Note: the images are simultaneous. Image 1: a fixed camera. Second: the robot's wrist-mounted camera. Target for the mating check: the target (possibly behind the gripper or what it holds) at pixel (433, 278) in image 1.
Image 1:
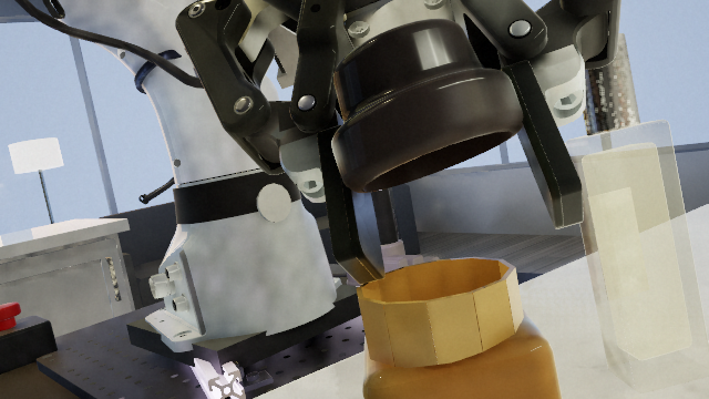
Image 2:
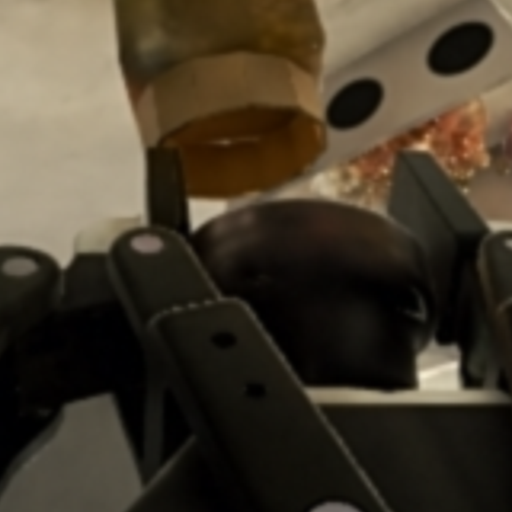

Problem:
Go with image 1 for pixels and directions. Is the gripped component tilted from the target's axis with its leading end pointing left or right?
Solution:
Right

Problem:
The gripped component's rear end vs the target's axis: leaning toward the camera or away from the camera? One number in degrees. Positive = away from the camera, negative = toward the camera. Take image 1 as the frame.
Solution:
11

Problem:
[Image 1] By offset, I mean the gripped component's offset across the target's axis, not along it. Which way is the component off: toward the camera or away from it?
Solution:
Away from the camera, 4.7 mm.
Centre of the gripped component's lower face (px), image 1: (436, 163)
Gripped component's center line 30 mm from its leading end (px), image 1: (395, 53)
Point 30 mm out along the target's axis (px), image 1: (411, 157)
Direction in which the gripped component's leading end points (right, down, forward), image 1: [0.33, 0.93, -0.12]
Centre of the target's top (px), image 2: (238, 156)
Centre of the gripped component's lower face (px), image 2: (297, 264)
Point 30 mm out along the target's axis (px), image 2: (267, 292)
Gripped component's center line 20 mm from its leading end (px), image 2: (304, 364)
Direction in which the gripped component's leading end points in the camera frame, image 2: [0.04, -0.69, 0.72]
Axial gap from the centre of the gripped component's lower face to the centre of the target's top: 27.1 mm
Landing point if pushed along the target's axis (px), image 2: (266, 140)
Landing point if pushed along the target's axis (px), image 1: (455, 269)

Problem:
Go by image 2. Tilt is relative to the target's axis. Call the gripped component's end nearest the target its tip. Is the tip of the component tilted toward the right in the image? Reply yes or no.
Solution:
yes
